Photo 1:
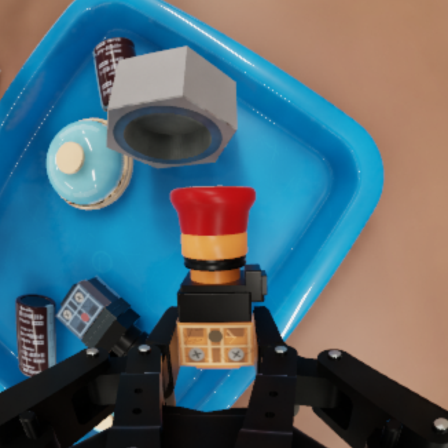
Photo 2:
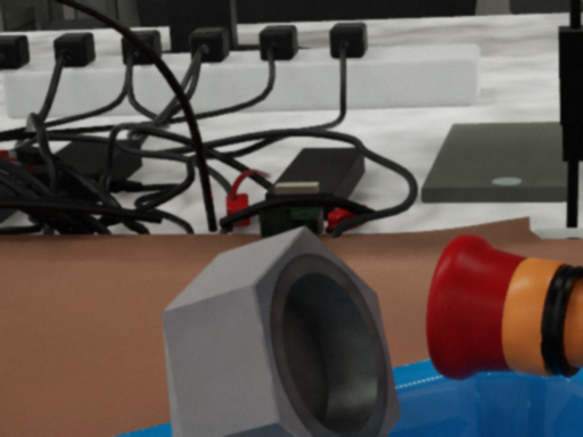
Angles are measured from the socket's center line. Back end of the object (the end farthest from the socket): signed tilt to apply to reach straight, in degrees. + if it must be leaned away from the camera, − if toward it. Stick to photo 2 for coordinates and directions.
-5°
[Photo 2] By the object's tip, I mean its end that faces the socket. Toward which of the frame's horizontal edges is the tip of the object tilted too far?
Toward the top edge
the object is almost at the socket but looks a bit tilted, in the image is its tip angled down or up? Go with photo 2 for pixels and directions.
its tip is angled up.
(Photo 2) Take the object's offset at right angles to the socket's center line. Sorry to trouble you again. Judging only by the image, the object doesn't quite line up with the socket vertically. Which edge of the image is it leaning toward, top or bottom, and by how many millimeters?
Top, 3.9 mm
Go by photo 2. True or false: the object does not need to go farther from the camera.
True
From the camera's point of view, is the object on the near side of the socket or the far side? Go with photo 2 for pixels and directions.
The far side.
